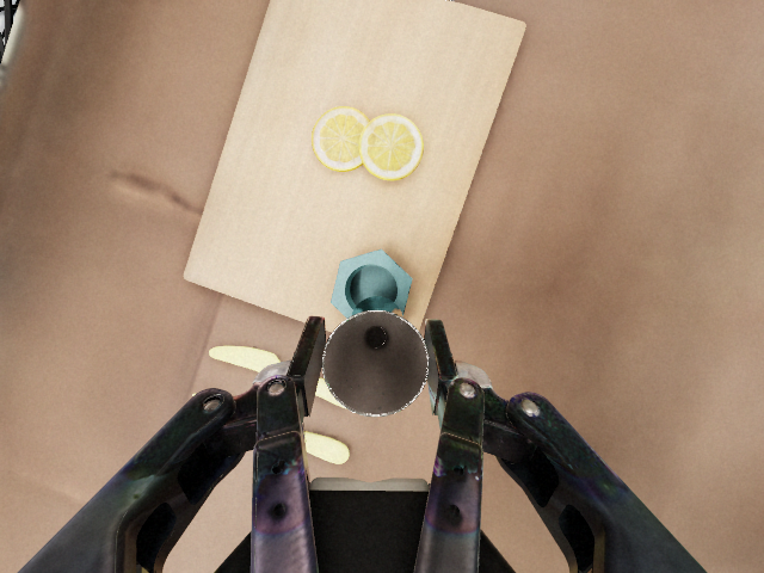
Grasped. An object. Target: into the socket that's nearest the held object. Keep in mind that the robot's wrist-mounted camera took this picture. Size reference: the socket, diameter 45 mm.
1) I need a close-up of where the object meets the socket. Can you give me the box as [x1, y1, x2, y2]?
[290, 230, 460, 400]
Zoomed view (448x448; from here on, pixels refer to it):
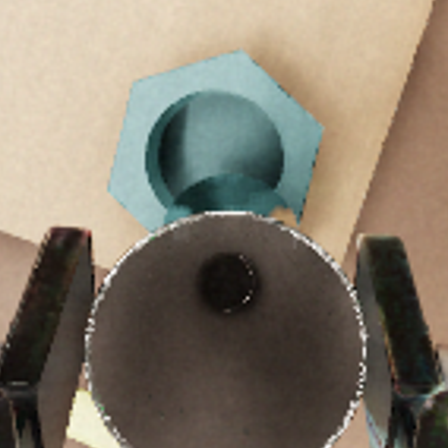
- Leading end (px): (229, 244)
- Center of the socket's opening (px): (214, 159)
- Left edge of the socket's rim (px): (144, 159)
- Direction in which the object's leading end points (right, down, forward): [-0.01, -0.03, 1.00]
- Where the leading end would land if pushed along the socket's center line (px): (231, 241)
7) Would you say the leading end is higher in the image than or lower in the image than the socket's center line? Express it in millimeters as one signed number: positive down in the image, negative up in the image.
26.5
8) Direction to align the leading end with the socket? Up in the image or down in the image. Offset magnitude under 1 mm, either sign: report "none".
Up
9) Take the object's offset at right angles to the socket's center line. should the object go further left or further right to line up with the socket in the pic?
further left
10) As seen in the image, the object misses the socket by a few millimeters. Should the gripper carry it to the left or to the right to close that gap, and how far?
To the left, 5.5 mm
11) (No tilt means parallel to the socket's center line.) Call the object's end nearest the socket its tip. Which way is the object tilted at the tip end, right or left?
Left
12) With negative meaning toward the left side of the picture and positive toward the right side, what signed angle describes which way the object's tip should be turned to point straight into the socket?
+4.0°
